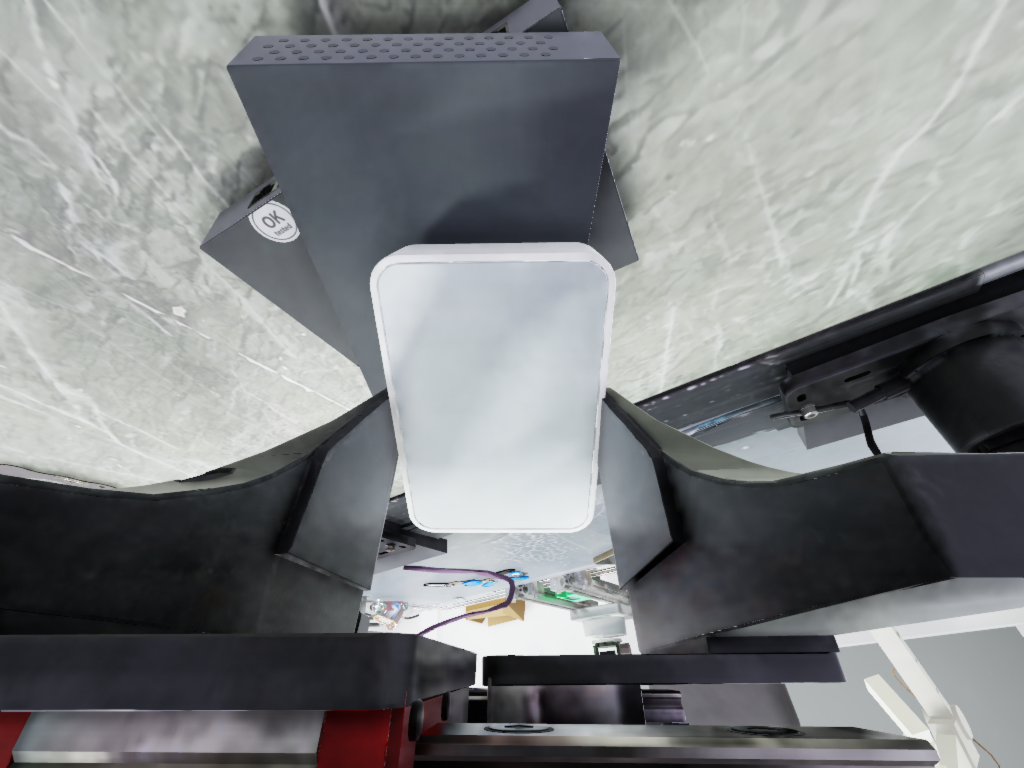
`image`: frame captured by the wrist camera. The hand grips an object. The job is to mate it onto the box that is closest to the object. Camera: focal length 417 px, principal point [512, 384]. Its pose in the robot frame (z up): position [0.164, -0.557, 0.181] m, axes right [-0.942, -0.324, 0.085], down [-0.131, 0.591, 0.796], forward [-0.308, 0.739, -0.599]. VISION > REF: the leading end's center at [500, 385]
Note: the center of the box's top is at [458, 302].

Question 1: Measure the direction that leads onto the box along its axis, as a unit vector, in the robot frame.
[0.00, 0.00, -1.00]

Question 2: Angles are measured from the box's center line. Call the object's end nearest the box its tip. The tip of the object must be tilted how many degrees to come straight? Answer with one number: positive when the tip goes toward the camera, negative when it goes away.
+26°

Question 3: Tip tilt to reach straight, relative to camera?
26° toward the camera.

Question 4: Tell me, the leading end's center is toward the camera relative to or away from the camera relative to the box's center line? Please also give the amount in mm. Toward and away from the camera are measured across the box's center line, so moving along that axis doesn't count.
away, 10.3 mm

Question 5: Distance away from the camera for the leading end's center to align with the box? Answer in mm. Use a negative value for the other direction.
-10.3

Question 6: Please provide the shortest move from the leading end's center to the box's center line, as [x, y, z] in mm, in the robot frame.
[17.0, -5.5, 0.0]

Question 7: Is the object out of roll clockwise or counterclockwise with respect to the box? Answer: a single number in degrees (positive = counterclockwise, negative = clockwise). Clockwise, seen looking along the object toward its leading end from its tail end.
+1

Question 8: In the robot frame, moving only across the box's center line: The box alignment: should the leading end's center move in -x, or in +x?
+x

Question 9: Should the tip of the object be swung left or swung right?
It should be swung left.

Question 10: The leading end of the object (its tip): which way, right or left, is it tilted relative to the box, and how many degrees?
Right, 6°

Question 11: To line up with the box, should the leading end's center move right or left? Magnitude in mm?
left, 14.6 mm

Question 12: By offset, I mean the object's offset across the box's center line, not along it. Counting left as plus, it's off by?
-14.6 mm

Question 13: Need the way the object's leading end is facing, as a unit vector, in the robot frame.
[-0.23, 0.39, -0.89]
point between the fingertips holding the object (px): [498, 382]
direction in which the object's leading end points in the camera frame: [0.02, -0.45, 0.89]
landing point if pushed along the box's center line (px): [494, 319]
